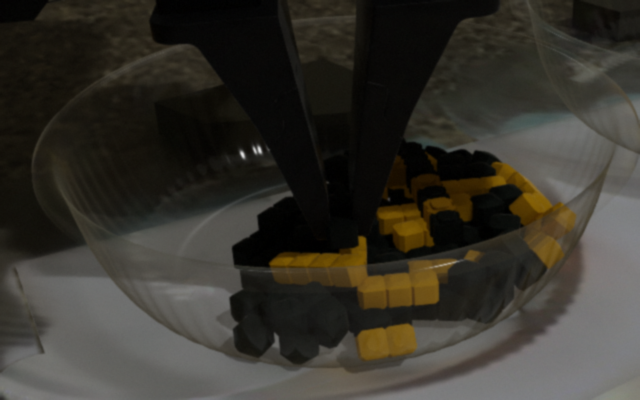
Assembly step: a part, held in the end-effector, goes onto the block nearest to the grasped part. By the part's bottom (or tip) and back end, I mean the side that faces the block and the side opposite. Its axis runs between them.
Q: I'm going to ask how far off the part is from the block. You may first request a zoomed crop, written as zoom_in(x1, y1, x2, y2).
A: zoom_in(300, 180, 410, 290)
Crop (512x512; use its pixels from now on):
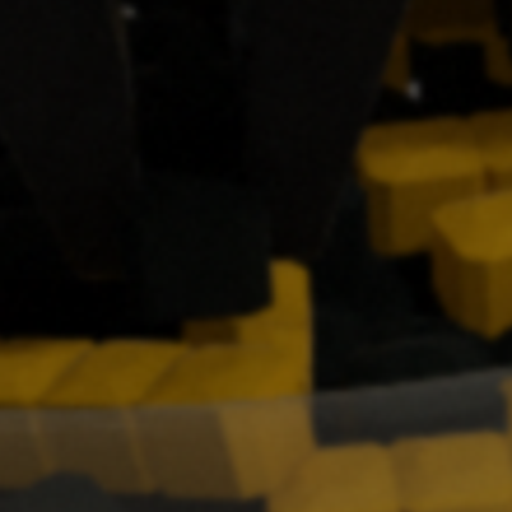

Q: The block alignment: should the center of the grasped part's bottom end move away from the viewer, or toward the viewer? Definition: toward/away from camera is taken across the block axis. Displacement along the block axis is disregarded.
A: Away

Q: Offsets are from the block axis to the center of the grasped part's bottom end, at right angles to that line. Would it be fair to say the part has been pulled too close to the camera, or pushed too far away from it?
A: pulled

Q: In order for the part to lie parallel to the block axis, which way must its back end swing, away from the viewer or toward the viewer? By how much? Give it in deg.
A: 7° toward

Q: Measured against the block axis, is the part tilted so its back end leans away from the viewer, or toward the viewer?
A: Away

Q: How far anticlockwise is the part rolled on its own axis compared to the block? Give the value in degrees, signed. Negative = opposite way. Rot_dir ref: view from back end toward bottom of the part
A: +3

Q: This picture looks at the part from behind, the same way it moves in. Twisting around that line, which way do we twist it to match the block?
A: Clockwise.

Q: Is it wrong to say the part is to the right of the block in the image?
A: Yes

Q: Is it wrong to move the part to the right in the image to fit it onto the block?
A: No
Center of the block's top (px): (243, 311)
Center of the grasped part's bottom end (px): (198, 238)
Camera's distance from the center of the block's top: 29.5 cm
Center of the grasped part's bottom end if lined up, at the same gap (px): (237, 211)
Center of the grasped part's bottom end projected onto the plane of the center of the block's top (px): (204, 338)
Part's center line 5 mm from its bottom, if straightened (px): (193, 164)
